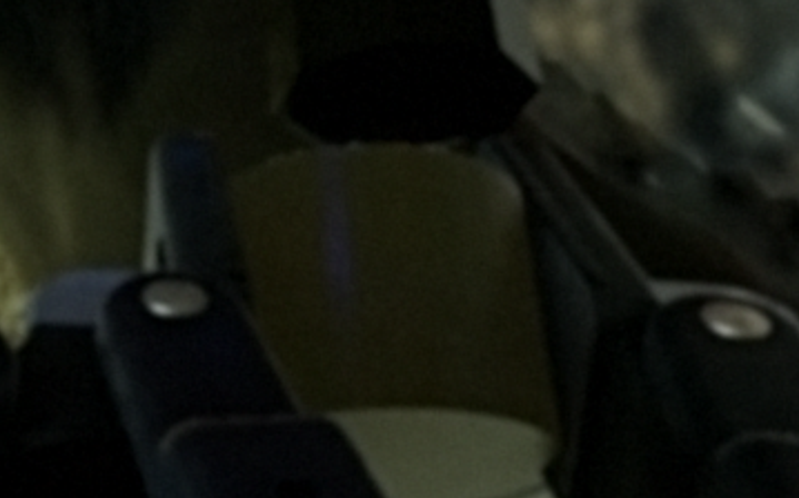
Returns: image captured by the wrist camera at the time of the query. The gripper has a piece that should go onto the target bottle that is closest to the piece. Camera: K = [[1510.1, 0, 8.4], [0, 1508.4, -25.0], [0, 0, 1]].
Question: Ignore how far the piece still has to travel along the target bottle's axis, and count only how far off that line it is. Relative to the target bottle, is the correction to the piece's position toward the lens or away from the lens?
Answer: Toward the lens

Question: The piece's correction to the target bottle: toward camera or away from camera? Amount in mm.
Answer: Toward camera, 5.2 mm.

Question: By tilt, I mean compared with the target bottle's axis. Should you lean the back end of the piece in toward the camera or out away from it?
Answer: away

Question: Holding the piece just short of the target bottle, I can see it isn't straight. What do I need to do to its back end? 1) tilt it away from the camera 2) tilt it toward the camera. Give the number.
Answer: 1

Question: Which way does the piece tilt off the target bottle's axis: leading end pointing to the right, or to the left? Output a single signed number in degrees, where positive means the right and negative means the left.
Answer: 1

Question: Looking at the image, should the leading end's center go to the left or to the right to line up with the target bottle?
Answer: Right

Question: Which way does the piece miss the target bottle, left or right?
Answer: left
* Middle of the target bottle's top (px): (405, 102)
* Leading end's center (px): (358, 213)
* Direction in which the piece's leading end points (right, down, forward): [0.04, -0.83, 0.56]
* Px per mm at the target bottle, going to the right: 10.2
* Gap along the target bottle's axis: 9.3 mm
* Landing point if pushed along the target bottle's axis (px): (348, 130)
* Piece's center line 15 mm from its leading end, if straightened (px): (375, 358)
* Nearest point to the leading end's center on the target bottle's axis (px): (417, 187)
